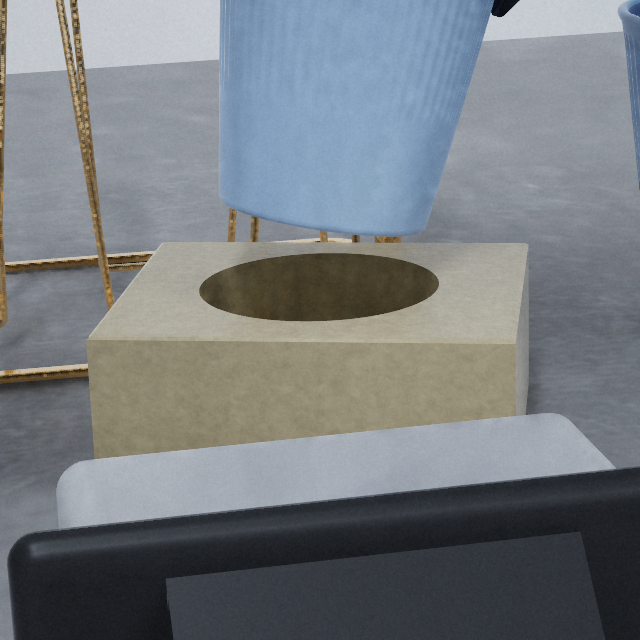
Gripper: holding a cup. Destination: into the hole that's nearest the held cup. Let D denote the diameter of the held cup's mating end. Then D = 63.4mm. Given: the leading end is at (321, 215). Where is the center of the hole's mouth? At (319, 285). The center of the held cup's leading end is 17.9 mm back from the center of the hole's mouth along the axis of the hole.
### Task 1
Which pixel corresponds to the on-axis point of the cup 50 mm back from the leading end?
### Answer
(349, 30)
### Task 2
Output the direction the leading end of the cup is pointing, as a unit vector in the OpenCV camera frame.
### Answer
[-0.15, 0.97, 0.20]
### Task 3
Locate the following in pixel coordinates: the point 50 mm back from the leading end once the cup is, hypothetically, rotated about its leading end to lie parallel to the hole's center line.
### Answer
(315, 30)
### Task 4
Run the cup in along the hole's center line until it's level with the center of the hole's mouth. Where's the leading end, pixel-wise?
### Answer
(324, 278)
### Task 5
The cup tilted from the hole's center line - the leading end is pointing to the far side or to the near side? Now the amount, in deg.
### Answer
near side, 6°
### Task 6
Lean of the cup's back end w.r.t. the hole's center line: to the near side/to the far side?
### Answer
far side
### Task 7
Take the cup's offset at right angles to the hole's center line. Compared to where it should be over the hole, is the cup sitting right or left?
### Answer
right
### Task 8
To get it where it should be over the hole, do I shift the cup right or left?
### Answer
left
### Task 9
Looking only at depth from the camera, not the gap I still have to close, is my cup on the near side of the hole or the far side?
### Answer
It's on the far side.
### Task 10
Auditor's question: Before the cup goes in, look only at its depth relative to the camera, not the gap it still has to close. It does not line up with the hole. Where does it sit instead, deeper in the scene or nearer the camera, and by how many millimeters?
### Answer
Deeper in the scene, 6.4 mm
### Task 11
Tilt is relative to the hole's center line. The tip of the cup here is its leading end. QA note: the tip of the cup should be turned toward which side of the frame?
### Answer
Right
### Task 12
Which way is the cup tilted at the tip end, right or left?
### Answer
Left
